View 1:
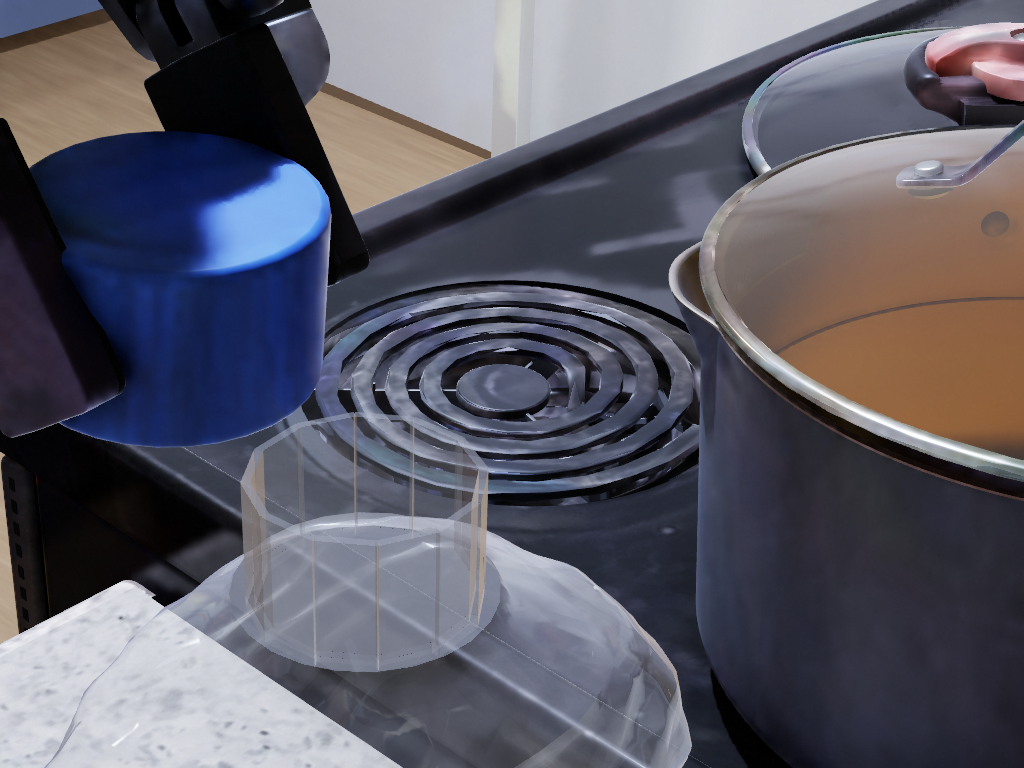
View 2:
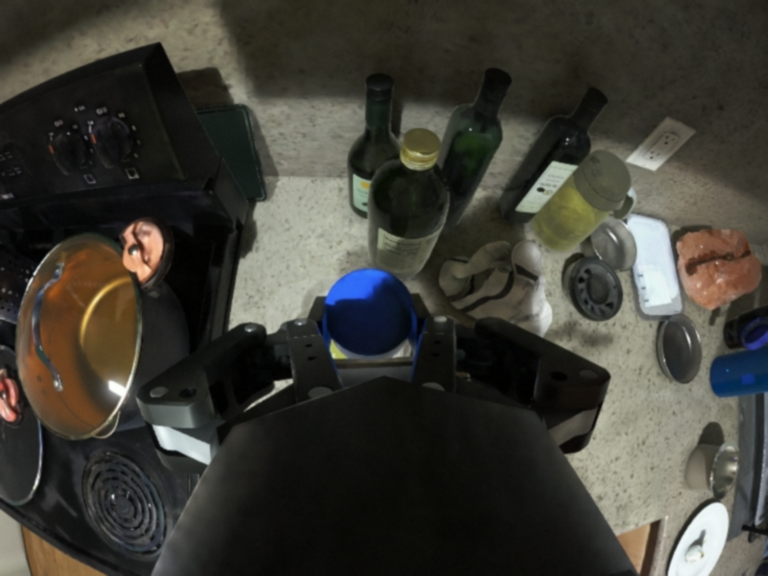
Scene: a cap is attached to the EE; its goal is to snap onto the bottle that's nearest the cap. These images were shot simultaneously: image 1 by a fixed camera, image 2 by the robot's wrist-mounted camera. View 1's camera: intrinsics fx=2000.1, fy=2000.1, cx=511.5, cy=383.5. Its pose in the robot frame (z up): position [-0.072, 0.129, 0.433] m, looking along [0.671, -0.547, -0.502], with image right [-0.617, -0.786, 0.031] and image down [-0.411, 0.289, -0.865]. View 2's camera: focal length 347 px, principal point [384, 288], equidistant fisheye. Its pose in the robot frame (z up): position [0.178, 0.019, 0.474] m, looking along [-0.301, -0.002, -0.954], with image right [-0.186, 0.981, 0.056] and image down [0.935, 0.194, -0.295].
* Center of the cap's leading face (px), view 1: [169, 366]
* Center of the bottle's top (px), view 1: [365, 475]
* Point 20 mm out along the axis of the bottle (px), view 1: [365, 357]
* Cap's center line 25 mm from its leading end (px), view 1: [169, 205]
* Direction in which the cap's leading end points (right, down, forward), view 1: [-0.09, 0.84, 0.53]
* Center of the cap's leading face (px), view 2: [369, 325]
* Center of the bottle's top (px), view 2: [330, 307]
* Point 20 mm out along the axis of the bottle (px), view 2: [326, 298]
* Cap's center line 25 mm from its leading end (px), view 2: [369, 310]
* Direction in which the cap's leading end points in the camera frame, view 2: [-0.04, 0.36, 0.93]
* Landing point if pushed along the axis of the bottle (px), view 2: [369, 332]
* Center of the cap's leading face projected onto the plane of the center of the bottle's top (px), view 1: [177, 500]
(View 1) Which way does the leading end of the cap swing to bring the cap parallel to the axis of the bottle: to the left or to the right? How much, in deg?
Right, 3°
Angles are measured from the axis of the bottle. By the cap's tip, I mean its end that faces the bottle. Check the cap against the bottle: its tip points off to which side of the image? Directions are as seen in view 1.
Left
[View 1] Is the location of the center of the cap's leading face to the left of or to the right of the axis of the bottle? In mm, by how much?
Left, 27.2 mm
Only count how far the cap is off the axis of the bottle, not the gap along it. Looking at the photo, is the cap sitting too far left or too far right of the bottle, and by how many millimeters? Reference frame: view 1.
Too far left, 27.2 mm
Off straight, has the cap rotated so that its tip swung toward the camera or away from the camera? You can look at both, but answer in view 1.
Away from the camera
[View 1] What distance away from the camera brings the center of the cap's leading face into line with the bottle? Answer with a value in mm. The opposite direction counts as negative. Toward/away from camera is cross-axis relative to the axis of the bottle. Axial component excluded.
4.7
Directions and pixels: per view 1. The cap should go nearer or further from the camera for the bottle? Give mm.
Further, 4.7 mm.
